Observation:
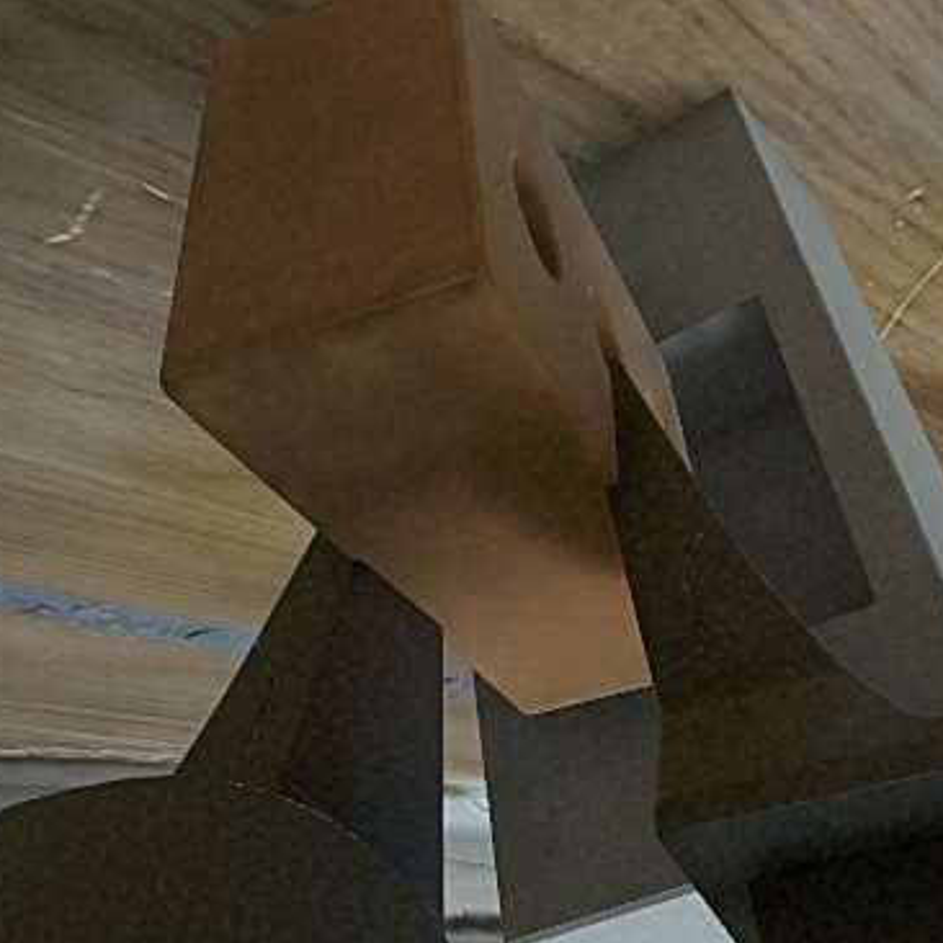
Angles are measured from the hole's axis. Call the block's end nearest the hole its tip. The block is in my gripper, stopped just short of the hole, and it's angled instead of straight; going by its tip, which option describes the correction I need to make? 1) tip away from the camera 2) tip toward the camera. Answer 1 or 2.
2

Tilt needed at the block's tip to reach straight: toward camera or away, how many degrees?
Toward, 6°

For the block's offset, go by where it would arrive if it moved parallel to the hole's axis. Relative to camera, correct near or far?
Near

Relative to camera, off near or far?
Far

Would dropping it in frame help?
No

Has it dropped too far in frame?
Yes

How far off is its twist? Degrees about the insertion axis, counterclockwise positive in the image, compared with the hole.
-2

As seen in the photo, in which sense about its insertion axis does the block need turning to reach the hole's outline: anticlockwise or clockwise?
anticlockwise

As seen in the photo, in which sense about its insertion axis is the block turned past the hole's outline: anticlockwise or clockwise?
clockwise

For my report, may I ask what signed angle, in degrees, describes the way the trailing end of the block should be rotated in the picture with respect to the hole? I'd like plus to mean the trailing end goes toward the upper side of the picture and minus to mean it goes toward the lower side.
-11°

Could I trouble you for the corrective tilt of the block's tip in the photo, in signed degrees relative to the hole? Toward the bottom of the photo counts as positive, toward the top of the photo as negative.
-11°

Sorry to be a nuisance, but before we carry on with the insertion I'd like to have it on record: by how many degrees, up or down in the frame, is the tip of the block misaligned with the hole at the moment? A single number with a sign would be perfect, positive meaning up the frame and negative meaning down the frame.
-11°
